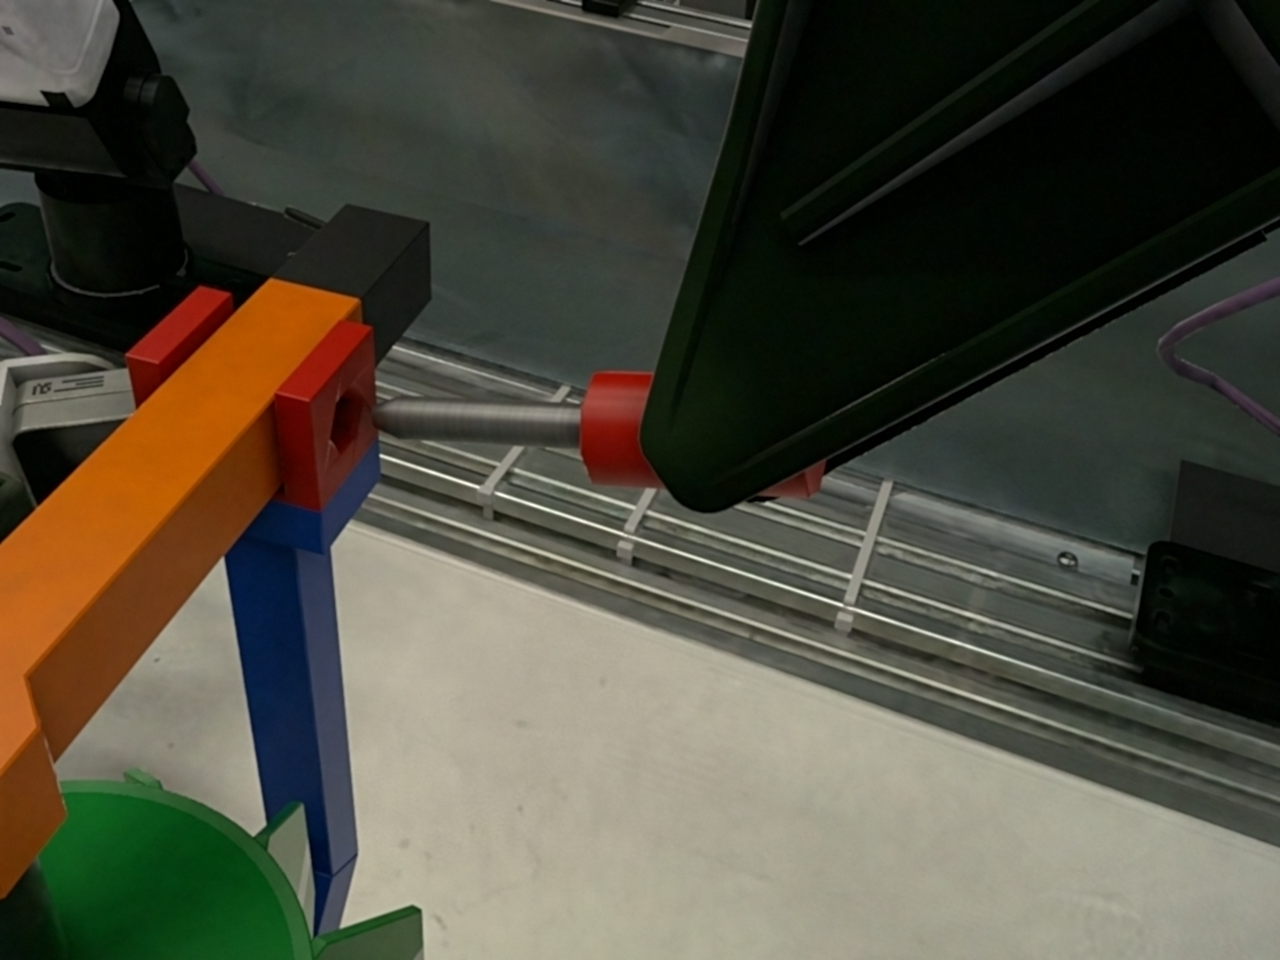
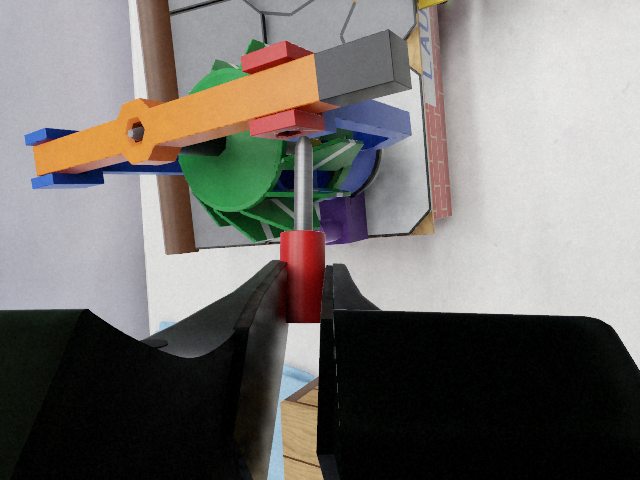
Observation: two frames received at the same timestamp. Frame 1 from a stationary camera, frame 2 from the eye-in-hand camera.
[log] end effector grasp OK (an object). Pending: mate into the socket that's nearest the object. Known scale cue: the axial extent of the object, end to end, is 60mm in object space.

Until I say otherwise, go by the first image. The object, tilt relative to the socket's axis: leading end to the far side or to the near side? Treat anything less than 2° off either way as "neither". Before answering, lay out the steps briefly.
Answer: If it were straight, the object would be seen about 69° from end-on
It's seen about 61° from end-on
Its tail end leans 69 - 61 = 8° to the near side, so its leading end points to the far side
Final answer: Far side
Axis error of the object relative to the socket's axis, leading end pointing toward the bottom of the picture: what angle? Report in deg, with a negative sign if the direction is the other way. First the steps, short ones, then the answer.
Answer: Leading end at [375, 416]
30 mm back along its center line: [584, 426]
If it were straight, that would be at [587, 470]
The difference has a component of 40.7 px toward the top of the picture
At about 7.76 px/mm, that's 40.7 / 7.76 = 5.2 mm
Its tail end leans asin(5.2 / 30) = 10° that way, so its leading end points toward the bottom of the picture
Final answer: +10
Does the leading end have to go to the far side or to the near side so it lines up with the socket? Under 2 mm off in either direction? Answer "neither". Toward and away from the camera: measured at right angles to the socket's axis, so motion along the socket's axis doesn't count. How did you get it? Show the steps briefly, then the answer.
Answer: The first image: leading end at [375, 416], socket at [346, 418]
The second image: leading end at [303, 137], socket at [288, 133]
Let g be the gap along the axis, d the offset away from the first image's camera, and s the offset downward in the first image
s ≈ -1.3 mm
In the first image it looks 3.6 mm out along the axis: 0.92 g + 0.38 d = 3.6
In the second image it looks 4.9 mm across the axis (right is positive): 0.99 d - 0.11 s = 4.9
Solving: g = 1.9 mm, d = 4.8 mm
Final answer: Near side
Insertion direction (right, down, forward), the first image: [-0.95, -0.24, 0.18]
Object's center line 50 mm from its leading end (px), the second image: [302, 290]
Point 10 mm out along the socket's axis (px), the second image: [292, 163]
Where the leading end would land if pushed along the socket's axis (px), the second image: [303, 131]
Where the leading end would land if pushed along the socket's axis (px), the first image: [362, 412]
